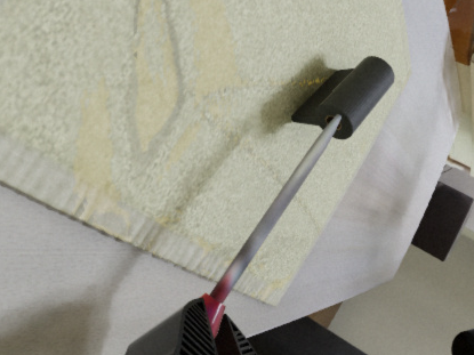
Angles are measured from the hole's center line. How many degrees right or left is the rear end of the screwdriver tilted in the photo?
5.5° right.
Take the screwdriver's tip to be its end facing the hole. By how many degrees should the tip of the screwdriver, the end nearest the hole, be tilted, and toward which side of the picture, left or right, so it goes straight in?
5.5° to the right
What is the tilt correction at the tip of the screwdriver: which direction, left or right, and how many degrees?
Right, 5.5°
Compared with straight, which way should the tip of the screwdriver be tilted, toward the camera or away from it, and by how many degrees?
Away from the camera, 4.7°
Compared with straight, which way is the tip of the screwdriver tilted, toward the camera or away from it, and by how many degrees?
Toward the camera, 4.7°
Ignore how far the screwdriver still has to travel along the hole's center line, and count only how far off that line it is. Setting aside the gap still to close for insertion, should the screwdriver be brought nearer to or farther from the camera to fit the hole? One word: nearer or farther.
farther
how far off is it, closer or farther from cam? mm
closer, 9.9 mm
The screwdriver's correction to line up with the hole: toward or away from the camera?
Away
